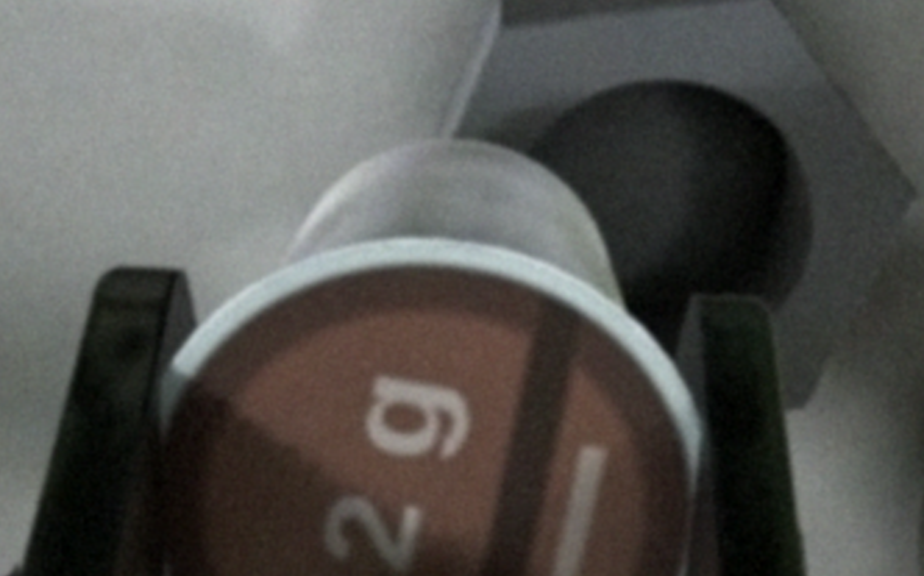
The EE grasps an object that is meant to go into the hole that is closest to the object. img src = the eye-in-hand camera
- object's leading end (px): [452, 285]
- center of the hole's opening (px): [659, 227]
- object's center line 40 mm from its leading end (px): [428, 476]
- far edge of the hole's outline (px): [665, 366]
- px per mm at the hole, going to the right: 7.8
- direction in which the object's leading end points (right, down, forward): [-0.01, -0.25, 0.97]
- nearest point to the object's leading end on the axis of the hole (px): [674, 291]
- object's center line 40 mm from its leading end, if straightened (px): [429, 486]

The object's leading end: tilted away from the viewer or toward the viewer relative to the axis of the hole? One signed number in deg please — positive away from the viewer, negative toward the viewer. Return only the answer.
1

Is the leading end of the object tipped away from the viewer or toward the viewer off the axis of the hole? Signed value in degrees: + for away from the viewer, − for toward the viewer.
1

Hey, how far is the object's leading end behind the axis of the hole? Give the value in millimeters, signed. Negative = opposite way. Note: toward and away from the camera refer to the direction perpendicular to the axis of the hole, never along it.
-2.6
